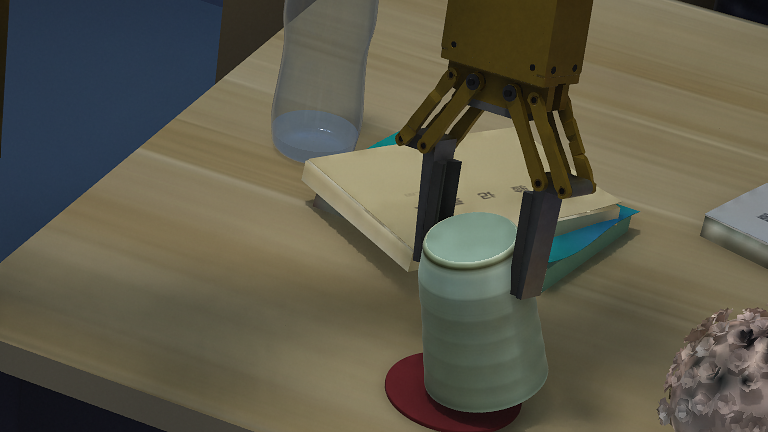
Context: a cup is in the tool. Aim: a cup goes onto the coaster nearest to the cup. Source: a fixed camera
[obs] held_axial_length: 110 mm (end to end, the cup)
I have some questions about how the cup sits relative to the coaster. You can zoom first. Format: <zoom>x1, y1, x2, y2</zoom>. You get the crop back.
<zoom>310, 72, 670, 432</zoom>
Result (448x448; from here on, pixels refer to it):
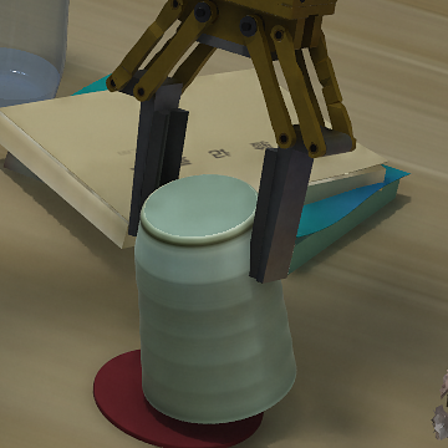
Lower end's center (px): x=219, y=378
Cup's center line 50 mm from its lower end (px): x=212, y=301
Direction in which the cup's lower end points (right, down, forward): [0.09, 0.84, 0.54]
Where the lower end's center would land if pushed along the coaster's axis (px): x=215, y=400
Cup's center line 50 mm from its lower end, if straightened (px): x=233, y=298
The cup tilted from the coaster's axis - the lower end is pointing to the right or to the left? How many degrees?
Right, 12.0°
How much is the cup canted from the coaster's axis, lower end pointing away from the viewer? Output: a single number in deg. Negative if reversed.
+4.4
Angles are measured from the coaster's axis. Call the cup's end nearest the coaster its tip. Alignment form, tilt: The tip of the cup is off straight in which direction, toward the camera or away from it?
The tip is off straight by 4.4° away from the camera.
